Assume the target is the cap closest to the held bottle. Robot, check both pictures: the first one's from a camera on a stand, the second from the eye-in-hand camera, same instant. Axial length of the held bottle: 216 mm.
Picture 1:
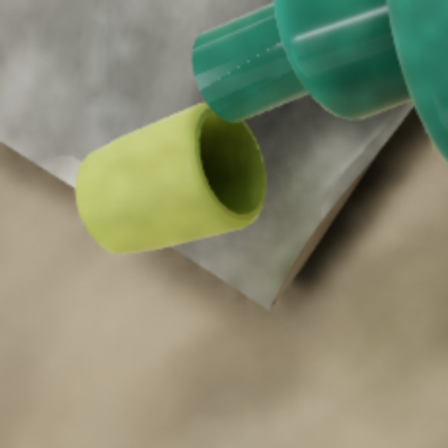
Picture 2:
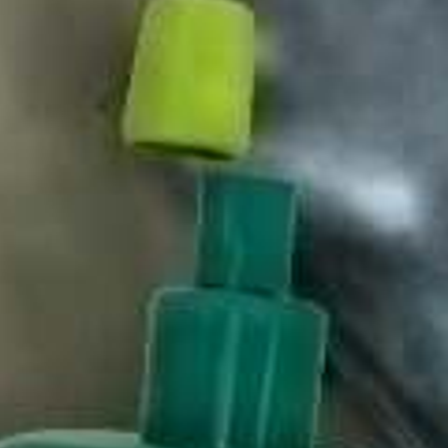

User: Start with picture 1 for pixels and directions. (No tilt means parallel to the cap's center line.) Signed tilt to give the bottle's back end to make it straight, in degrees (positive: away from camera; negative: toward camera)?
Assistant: -2°
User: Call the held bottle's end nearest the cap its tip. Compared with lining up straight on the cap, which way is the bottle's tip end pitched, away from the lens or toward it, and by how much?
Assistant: Toward the lens, 2°
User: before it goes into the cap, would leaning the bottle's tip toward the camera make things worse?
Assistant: yes
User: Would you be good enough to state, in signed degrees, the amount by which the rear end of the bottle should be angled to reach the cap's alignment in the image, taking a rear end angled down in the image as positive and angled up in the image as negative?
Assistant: +3°
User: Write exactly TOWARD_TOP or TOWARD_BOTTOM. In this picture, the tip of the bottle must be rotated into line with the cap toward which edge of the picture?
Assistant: TOWARD_TOP
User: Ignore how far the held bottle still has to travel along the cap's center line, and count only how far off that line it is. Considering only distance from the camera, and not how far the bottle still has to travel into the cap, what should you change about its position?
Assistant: Move it farther from the camera
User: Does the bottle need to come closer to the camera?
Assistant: No.
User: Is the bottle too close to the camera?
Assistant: Yes.
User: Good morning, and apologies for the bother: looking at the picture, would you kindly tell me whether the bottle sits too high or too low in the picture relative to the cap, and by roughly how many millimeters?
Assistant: Too high, by 7.6 mm
